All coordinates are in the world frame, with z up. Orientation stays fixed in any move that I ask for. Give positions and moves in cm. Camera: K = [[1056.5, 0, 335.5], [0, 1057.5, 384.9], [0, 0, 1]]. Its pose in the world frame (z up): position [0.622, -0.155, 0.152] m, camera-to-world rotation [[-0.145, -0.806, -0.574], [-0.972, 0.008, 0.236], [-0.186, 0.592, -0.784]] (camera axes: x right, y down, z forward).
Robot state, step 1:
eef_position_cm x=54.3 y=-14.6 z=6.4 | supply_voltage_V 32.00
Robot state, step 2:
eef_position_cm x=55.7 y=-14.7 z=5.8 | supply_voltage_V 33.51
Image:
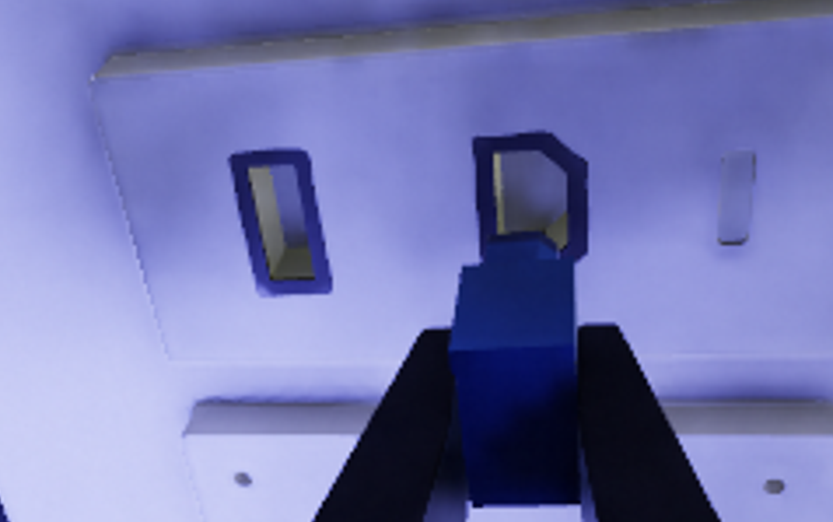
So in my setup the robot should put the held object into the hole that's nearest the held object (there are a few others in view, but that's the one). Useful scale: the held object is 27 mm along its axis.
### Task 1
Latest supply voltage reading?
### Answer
33.51 V
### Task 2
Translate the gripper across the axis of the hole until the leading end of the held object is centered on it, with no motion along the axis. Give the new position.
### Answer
x=55.4 y=-14.6 z=5.8
